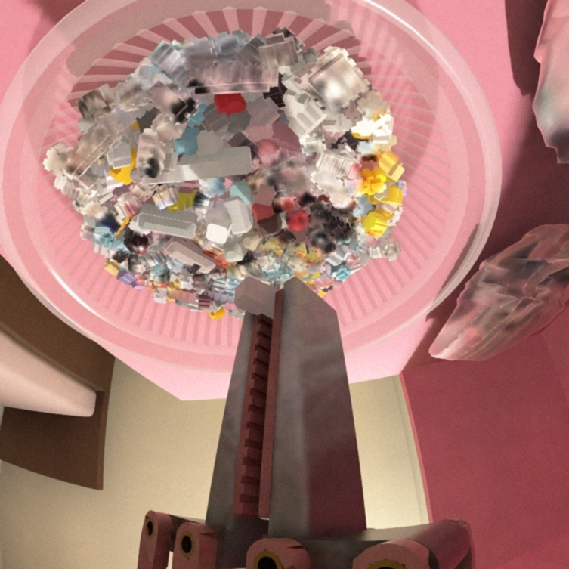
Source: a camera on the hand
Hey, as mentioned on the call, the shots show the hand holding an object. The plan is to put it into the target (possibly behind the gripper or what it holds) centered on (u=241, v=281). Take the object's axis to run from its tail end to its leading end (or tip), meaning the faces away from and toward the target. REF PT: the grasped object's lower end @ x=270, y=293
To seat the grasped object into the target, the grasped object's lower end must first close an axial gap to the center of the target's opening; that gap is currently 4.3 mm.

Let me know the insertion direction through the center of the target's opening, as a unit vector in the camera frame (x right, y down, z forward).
[-0.10, -0.81, 0.59]
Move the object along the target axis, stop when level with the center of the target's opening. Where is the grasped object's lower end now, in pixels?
x=269, y=281
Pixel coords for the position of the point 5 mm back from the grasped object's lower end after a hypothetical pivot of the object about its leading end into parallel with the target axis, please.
x=271, y=308
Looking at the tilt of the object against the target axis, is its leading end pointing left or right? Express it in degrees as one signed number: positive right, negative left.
4
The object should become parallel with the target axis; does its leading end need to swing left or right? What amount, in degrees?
4° left
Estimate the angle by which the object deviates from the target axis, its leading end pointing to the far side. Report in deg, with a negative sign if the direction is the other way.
3
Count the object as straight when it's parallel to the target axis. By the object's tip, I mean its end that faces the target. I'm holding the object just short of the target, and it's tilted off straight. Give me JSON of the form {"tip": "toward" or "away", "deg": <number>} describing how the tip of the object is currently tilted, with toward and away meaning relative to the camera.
{"tip": "away", "deg": 3}
